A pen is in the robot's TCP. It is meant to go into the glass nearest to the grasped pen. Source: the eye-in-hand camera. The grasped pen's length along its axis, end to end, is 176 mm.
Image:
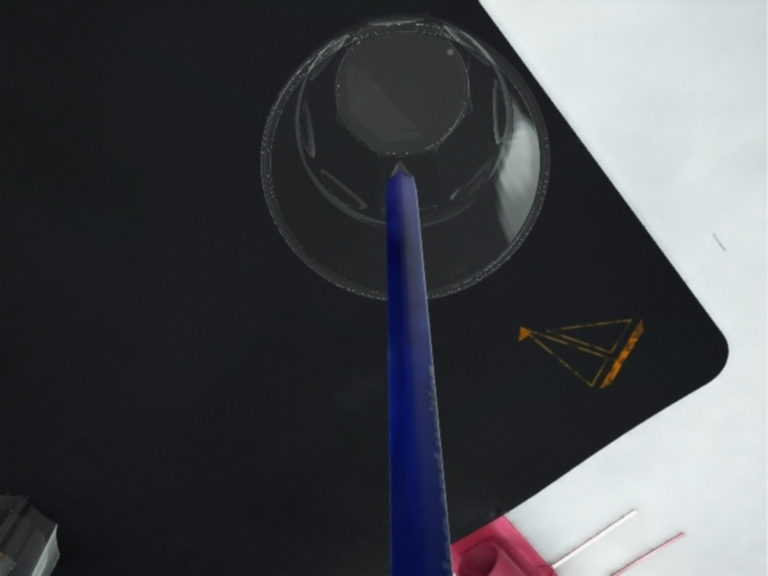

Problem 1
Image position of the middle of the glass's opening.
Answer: [404, 172]

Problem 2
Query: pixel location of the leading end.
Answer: [399, 160]

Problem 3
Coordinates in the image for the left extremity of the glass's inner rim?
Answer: [269, 176]

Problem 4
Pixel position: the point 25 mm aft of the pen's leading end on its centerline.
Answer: [401, 200]

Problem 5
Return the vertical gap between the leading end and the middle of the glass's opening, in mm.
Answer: 6

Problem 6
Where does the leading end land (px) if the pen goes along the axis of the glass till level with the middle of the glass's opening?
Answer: [399, 154]

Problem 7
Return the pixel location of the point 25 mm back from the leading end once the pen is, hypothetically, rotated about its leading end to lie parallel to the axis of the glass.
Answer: [400, 190]

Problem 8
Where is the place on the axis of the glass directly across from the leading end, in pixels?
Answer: [405, 179]

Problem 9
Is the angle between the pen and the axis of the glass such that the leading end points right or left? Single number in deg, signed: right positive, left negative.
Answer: -1

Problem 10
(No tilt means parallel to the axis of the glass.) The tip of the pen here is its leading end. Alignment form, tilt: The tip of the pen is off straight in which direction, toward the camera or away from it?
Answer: The tip is off straight by 5° toward the camera.

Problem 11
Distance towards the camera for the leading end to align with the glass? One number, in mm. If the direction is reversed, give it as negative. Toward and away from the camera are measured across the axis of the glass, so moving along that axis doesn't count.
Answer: -5

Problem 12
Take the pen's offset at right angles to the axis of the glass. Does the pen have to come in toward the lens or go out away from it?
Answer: out
